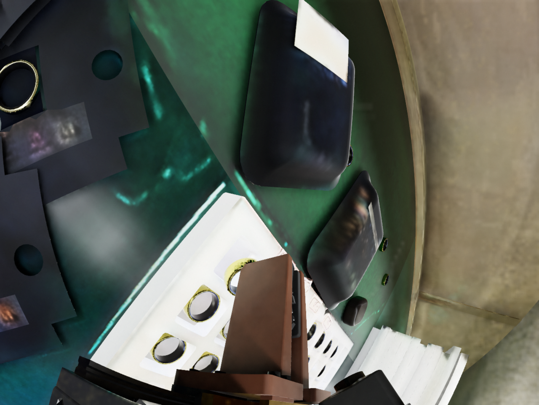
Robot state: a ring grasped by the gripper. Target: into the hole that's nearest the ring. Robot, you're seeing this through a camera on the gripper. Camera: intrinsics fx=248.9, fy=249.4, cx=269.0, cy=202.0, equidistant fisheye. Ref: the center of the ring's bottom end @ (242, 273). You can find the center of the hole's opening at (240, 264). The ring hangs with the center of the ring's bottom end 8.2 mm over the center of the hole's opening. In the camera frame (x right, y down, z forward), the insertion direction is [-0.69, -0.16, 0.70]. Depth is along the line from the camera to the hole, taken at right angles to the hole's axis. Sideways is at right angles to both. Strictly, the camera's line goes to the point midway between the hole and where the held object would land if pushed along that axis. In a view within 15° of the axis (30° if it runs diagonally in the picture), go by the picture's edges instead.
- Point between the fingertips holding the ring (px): (273, 271)
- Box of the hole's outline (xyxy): [212, 234, 263, 293]
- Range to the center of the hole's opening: 15.0 cm
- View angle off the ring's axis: 45.2 degrees
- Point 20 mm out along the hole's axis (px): (262, 277)
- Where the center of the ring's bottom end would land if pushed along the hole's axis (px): (234, 268)

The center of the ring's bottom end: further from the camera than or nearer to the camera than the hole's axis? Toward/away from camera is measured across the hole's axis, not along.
Nearer

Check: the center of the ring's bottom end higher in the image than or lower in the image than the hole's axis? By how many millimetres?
Lower, 3.8 mm

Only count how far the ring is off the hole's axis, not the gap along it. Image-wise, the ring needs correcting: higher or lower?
Higher

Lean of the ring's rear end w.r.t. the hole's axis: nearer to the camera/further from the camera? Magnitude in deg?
Nearer, 5.3 degrees

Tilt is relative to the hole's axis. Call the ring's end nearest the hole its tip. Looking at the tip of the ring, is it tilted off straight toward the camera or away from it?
Away

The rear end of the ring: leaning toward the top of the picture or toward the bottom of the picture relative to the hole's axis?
Down
